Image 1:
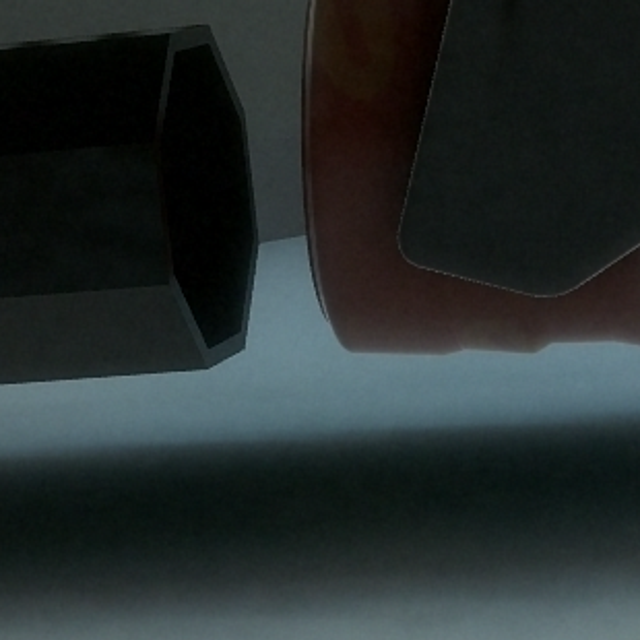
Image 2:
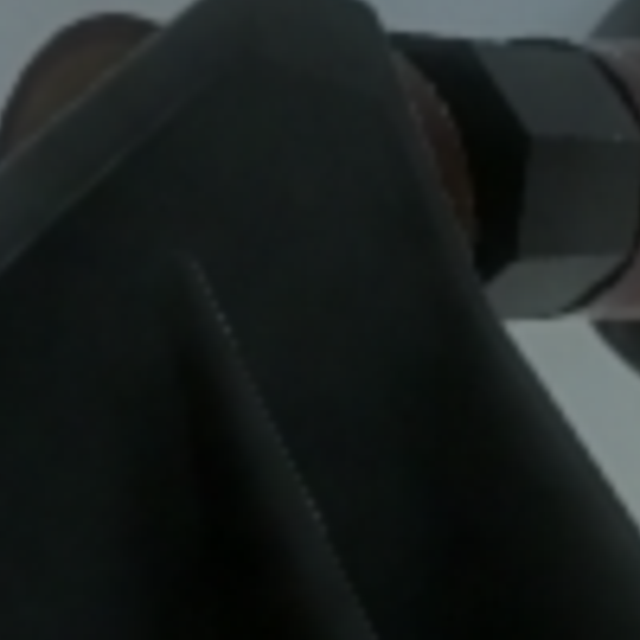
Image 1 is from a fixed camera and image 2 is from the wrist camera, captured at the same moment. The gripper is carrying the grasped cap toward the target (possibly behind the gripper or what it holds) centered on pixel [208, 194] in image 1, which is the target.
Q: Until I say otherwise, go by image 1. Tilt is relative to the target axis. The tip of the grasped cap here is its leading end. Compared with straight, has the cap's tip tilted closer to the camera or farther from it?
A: Closer to the camera.
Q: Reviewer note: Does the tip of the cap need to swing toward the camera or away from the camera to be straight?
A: The tip needs to swing 7° away from the camera.
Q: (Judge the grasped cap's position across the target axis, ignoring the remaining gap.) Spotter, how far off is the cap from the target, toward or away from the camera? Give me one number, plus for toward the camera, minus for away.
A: -1.7 mm
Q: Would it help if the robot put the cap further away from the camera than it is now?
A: No
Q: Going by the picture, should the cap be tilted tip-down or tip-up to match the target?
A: tip-down
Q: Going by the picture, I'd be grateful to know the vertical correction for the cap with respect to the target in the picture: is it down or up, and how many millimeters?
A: Down, 3.2 mm
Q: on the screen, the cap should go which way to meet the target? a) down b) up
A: a
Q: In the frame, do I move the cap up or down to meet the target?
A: down
